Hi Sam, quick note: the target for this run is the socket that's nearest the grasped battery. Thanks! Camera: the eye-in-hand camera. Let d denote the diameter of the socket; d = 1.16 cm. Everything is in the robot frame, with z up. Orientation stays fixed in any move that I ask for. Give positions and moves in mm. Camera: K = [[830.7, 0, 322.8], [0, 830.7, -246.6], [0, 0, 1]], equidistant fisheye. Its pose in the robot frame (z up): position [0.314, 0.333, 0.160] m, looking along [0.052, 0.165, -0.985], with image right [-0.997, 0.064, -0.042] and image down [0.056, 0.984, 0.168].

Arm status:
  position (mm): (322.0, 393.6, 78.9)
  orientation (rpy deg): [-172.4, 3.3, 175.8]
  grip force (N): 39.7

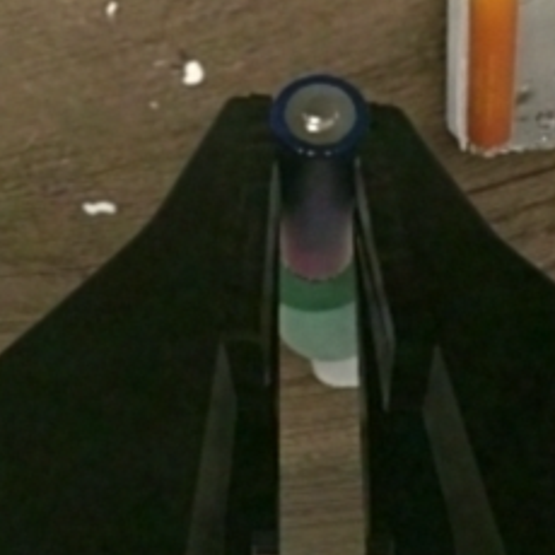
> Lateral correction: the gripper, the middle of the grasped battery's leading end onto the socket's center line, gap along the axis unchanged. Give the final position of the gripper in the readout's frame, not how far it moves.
(323.7, 390.5, 72.4)
